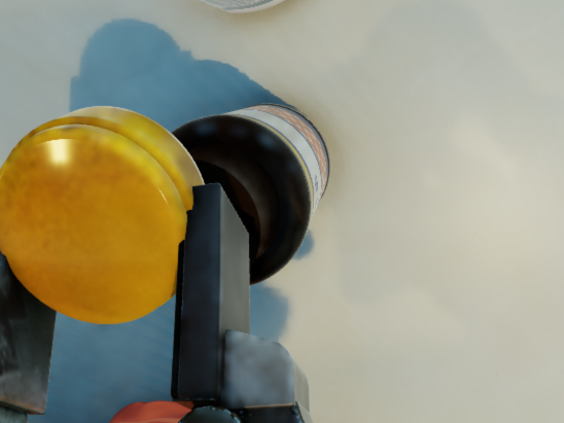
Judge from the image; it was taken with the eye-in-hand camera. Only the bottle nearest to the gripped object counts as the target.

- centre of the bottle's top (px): [192, 229]
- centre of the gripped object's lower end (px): [111, 203]
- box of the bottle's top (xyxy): [127, 159, 261, 294]
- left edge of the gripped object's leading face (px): [25, 197]
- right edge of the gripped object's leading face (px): [209, 211]
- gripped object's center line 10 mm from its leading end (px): [91, 223]
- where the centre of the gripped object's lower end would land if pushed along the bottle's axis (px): [146, 187]
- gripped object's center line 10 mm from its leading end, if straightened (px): [88, 214]
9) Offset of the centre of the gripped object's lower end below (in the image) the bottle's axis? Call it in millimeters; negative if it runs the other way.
-9
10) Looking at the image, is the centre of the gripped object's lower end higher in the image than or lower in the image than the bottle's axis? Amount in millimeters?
9 mm higher
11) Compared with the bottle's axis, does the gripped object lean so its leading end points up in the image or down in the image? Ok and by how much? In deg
10° up
